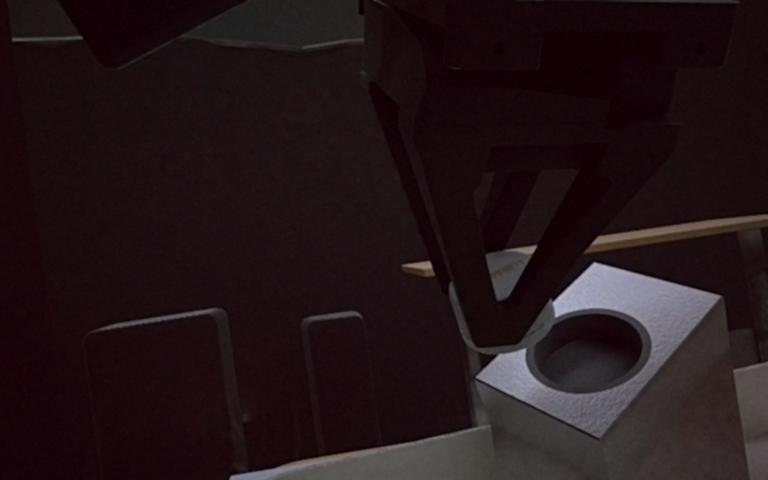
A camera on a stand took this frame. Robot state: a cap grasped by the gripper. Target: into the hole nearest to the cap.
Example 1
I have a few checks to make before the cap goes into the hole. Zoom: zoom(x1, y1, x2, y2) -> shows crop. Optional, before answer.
zoom(310, 100, 690, 480)
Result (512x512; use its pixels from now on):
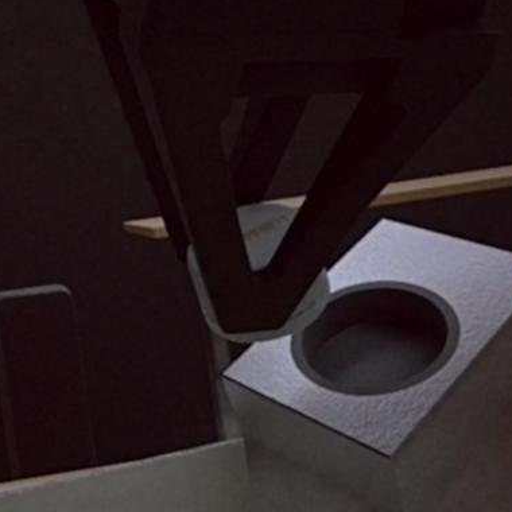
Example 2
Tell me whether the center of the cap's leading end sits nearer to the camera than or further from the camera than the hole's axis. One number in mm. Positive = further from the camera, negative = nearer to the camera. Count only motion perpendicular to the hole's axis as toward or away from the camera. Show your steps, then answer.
Leading end at (266, 299), hole at (372, 334)
Gap along the axis ≈ 22.4 mm
Pushed straight in, it lands at (287, 365)
Its miss has a component of 10.8 px nearer to the camera
Scale that way ≈ 2.71 px/mm
Offset = 10.8 / 2.71 = 4.0 mm
Final answer: -4.0
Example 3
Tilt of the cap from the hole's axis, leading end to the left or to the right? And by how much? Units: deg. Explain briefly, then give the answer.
Leading end at (266, 299)
10 mm back along its center line: (256, 267)
If it were straight, that would be at (256, 268)
The difference has a component of 0.4 px to the left
At about 4.21 px/mm, that's 0.4 / 4.21 = 0.1 mm
Its rear end leans asin(0.1 / 10) = 1° that way, so its leading end points to the right
Final answer: right, 1°
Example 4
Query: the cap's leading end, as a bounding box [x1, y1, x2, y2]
[205, 260, 331, 343]
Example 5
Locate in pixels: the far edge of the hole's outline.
(356, 290)
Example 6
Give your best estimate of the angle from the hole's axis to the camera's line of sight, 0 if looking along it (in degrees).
48°
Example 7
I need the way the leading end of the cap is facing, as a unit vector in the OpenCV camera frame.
[0.34, 0.82, 0.46]
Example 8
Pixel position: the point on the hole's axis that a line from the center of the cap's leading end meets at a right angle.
(355, 266)
